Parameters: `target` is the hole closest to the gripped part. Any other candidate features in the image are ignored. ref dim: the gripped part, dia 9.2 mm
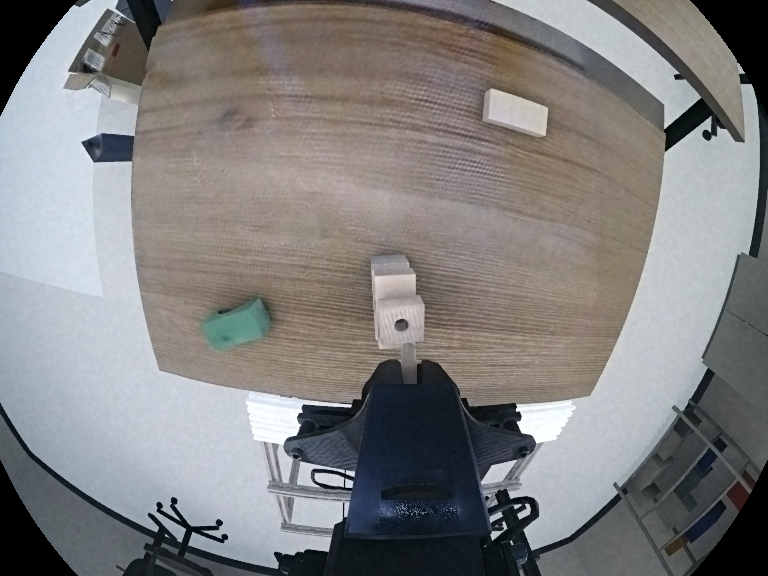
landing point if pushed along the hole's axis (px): (405, 336)

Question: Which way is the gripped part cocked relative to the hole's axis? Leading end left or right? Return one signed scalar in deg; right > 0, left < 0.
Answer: +7

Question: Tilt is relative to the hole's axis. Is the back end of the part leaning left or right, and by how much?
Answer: Left, 7°
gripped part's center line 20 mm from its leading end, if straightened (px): (413, 366)
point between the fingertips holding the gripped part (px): (409, 374)
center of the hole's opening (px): (401, 325)
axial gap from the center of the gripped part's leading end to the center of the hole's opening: 16.0 mm

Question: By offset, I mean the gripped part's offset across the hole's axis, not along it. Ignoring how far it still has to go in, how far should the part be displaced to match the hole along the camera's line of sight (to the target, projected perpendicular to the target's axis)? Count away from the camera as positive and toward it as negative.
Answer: -8.8 mm

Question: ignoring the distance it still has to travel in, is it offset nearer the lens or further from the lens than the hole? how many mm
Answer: further from the lens, 8.8 mm
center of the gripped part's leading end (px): (408, 348)
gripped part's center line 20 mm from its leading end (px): (408, 366)

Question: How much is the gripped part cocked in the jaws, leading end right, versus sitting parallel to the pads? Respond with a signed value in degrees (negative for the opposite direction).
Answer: 0
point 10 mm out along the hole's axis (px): (403, 332)
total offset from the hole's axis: 8.8 mm
